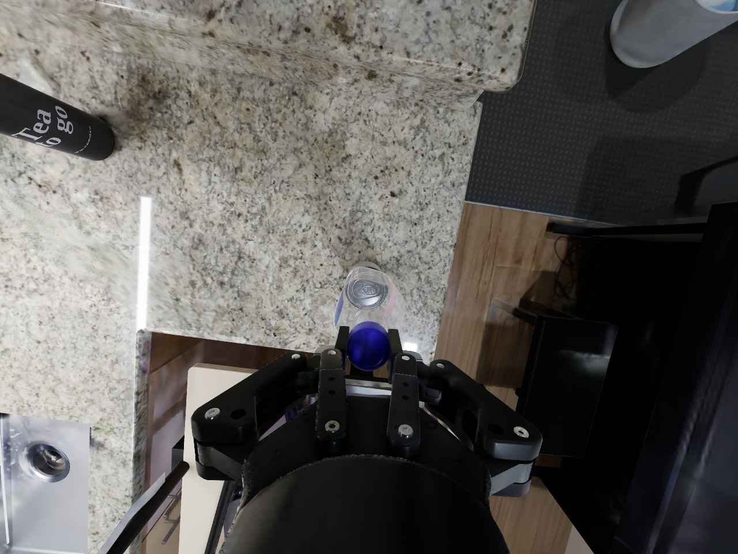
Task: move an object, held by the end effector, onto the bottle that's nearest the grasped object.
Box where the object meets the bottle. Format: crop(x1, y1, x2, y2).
crop(310, 290, 410, 390)
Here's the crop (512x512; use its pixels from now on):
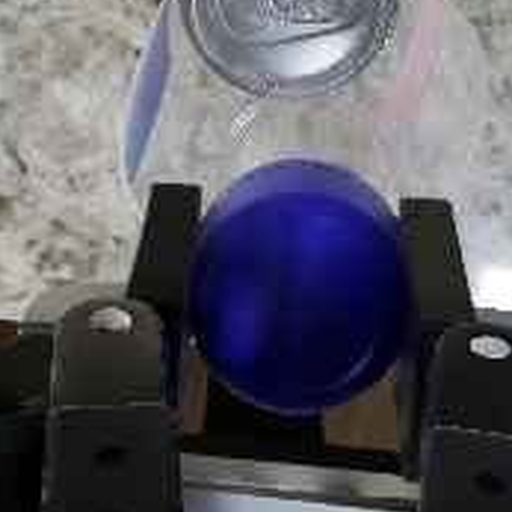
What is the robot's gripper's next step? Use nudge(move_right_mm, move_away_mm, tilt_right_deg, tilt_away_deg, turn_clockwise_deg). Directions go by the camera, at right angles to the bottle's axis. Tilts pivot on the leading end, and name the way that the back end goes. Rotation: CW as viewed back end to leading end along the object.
nudge(2.8, -1.6, 1, 4, 0)
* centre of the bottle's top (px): [316, 225]
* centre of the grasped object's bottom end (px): [299, 263]
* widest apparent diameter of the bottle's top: 170 px
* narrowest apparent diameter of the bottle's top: 160 px
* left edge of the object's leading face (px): [193, 270]
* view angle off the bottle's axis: 20.5°
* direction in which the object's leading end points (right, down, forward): [0.00, -0.08, 1.00]
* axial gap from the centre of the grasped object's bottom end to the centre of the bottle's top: 10.0 mm
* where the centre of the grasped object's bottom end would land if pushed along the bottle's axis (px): [298, 237]
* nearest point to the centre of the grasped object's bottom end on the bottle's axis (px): [318, 250]
